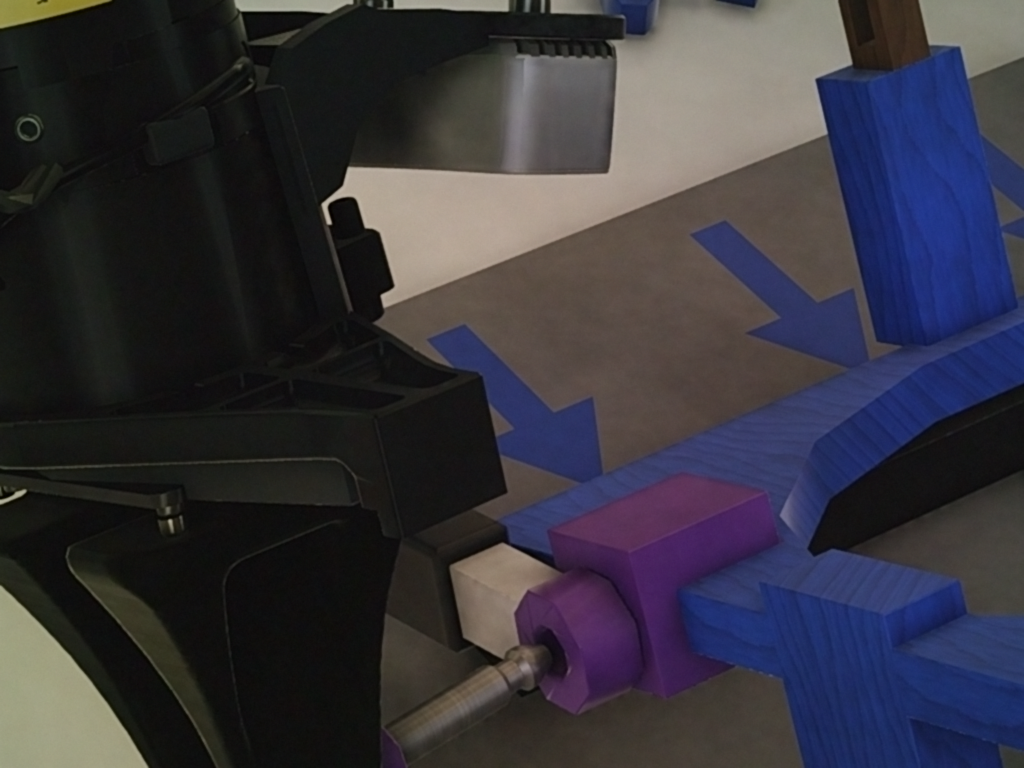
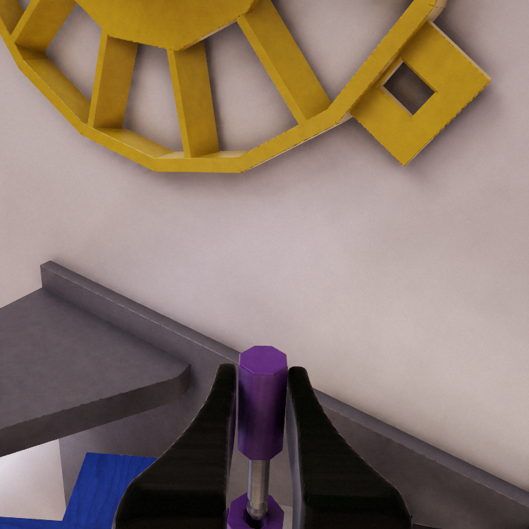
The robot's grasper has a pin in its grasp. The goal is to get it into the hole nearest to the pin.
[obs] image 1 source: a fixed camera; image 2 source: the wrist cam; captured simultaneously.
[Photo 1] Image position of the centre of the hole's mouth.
x=551, y=652
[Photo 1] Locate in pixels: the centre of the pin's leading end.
x=545, y=653
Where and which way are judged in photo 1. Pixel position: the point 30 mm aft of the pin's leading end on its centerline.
x=414, y=734
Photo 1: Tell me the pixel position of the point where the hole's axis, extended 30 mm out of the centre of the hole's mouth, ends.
x=409, y=720
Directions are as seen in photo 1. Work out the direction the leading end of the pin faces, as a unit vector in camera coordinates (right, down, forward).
[0.75, -0.42, 0.50]
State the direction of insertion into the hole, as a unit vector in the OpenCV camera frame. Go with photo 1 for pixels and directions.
[0.82, -0.36, 0.45]
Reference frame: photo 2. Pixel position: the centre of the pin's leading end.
x=256, y=516
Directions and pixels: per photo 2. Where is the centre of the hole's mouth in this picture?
x=256, y=517
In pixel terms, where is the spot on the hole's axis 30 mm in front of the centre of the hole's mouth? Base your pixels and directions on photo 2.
x=266, y=465
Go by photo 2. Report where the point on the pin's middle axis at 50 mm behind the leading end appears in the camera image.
x=260, y=417
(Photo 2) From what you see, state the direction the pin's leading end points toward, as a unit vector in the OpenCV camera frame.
[-0.04, 0.90, 0.43]
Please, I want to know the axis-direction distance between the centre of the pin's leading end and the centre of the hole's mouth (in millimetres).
1.1 mm
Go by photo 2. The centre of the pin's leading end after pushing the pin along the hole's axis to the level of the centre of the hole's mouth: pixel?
x=256, y=517
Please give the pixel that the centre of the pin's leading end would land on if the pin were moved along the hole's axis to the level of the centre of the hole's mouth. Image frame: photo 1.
x=550, y=651
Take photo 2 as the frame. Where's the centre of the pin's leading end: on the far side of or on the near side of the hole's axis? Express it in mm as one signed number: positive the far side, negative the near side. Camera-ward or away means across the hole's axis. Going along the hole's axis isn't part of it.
-0.1
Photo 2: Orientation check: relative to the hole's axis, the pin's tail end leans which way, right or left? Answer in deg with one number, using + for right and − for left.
-6
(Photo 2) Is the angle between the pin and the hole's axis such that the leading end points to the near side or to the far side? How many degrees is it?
Near side, 2 deg
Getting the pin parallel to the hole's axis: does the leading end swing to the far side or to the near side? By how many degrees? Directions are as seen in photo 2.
Far side, 2 deg
